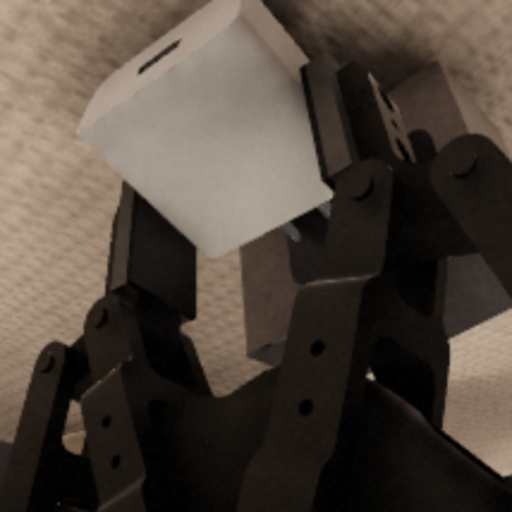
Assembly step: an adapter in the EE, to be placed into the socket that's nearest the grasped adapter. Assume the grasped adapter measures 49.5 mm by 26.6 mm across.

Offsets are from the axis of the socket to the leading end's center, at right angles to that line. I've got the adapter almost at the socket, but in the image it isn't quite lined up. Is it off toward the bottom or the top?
bottom

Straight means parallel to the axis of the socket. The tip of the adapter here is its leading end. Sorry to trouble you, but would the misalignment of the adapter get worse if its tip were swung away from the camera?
No

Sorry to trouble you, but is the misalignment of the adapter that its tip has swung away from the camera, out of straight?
No

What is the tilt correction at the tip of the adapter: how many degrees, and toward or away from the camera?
8° away from the camera

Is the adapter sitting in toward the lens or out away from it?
out

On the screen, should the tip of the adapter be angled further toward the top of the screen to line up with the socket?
Yes

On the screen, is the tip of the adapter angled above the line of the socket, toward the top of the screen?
No

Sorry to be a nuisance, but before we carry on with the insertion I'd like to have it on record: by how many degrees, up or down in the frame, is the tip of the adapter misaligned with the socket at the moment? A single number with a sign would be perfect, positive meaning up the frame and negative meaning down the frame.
-12°
